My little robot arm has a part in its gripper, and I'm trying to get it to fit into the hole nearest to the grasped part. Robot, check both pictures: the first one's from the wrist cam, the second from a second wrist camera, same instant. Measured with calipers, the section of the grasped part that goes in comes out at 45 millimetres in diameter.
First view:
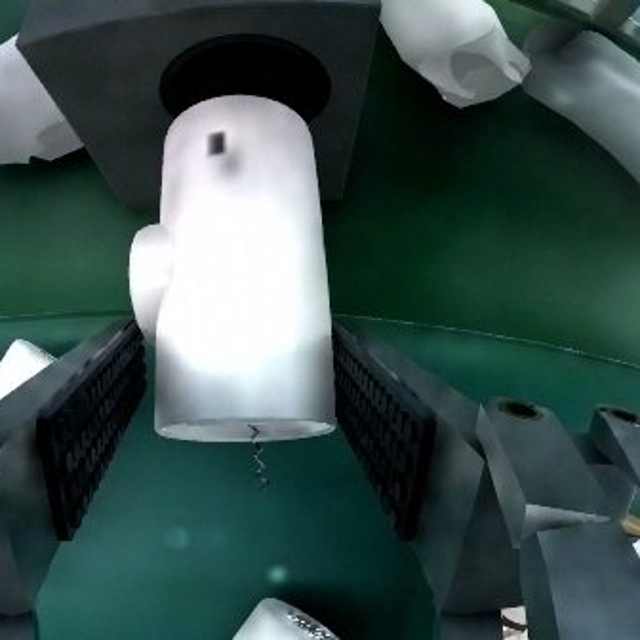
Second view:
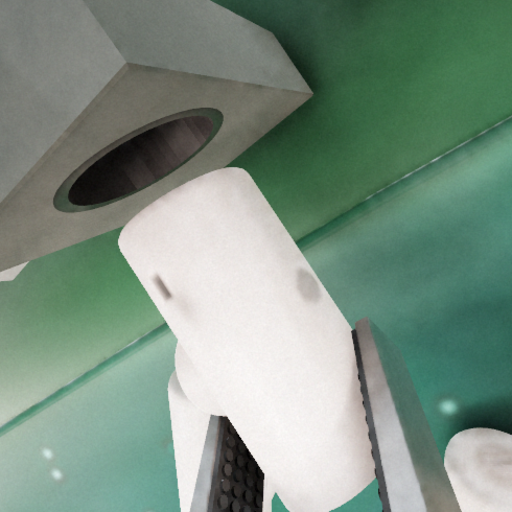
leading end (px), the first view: (238, 139)
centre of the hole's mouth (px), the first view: (245, 92)
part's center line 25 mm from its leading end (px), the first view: (240, 202)
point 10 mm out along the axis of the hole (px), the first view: (245, 115)
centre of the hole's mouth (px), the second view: (147, 162)
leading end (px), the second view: (183, 203)
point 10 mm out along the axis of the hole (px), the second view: (167, 189)
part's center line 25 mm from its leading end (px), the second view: (226, 268)
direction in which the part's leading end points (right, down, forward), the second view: [-0.56, -0.83, 0.03]
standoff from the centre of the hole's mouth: 14.8 mm
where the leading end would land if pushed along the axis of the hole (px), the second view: (156, 164)
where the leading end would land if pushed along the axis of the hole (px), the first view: (237, 105)

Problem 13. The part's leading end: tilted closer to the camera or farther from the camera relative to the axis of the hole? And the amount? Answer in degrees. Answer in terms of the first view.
4.9° farther

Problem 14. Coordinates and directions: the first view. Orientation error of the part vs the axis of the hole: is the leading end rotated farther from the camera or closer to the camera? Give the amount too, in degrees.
4.9° farther

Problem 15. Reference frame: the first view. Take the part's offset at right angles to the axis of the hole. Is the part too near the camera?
No

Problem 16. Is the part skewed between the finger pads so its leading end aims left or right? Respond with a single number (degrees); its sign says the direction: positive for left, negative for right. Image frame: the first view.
1.1

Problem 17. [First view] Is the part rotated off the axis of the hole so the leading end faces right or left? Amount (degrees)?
0.7° left

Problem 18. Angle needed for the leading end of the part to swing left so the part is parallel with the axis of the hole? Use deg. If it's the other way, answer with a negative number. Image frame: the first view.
-0.7
